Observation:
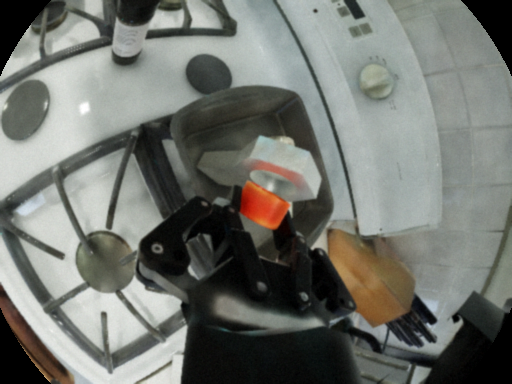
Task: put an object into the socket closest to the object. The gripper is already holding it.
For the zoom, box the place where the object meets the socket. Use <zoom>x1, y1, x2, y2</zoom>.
<zoom>220, 140, 320, 240</zoom>
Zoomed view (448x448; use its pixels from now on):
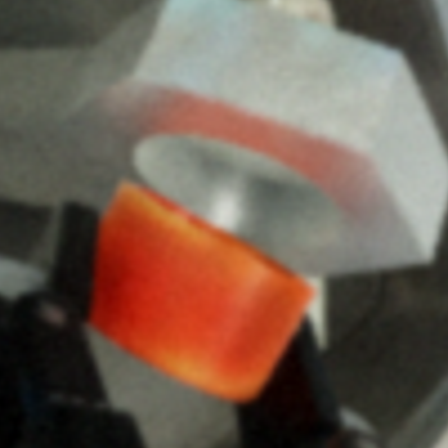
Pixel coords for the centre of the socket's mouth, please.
[237, 195]
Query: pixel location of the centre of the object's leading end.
[221, 234]
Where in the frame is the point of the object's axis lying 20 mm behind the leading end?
[170, 324]
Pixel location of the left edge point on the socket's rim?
[133, 155]
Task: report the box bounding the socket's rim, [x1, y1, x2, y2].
[134, 134, 344, 247]
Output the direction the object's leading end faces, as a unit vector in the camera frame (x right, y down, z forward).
[0.49, -0.87, -0.07]
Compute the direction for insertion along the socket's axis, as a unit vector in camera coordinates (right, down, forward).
[0.36, -0.88, 0.30]
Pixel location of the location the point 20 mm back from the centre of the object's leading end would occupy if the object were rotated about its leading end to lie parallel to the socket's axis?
[184, 329]
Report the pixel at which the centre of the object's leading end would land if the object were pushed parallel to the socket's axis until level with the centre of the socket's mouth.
[237, 193]
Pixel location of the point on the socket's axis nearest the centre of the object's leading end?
[222, 235]
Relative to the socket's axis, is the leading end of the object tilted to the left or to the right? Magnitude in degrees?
right, 8.1 degrees
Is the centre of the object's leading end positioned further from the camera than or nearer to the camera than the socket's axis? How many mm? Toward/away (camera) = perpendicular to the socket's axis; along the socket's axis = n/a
Unclear from this view: somewhere between 9 mm nearer and 2 mm further. A closer look or another angle would help.
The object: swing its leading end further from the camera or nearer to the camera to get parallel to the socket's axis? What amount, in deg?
further, 21.3 degrees
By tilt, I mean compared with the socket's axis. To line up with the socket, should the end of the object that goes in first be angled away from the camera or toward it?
away
